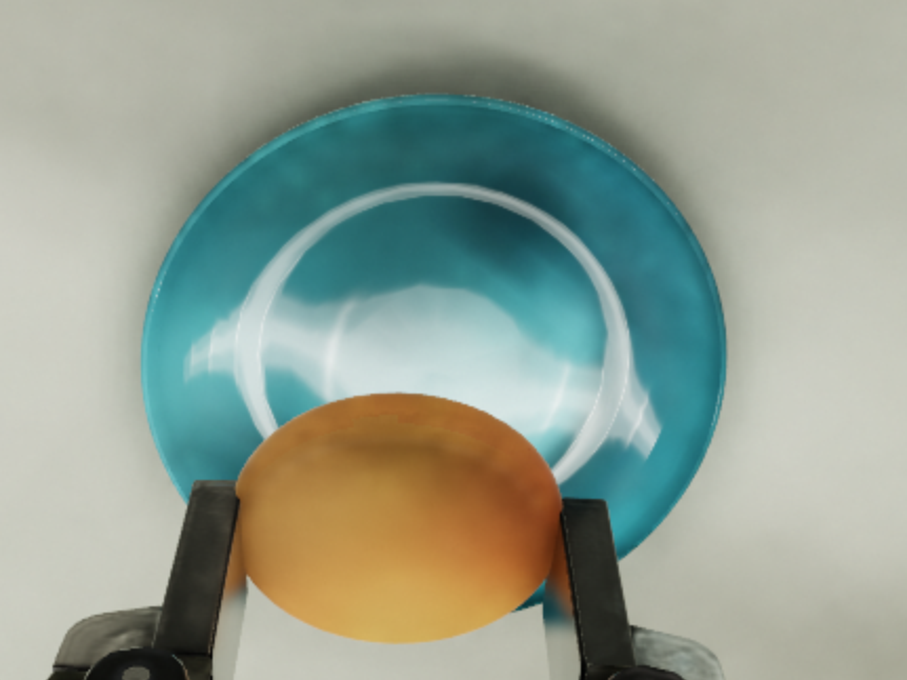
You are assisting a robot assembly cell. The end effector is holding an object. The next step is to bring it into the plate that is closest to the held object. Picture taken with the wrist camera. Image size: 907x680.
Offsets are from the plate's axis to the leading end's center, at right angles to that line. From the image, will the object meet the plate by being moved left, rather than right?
No
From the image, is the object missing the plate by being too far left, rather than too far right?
Yes
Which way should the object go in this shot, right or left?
It should go right.
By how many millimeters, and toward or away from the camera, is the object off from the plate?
1.0 mm toward the camera.
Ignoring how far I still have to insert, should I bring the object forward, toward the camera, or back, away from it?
I should bring it back.
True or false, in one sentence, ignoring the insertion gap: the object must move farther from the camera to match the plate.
True, it must move farther from the camera.
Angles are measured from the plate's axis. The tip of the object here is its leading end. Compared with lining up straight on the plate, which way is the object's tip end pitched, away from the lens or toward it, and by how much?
Toward the lens, 13°
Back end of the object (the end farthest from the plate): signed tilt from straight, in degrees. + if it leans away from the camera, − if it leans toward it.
13°
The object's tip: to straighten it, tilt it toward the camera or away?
Away, by 13°.
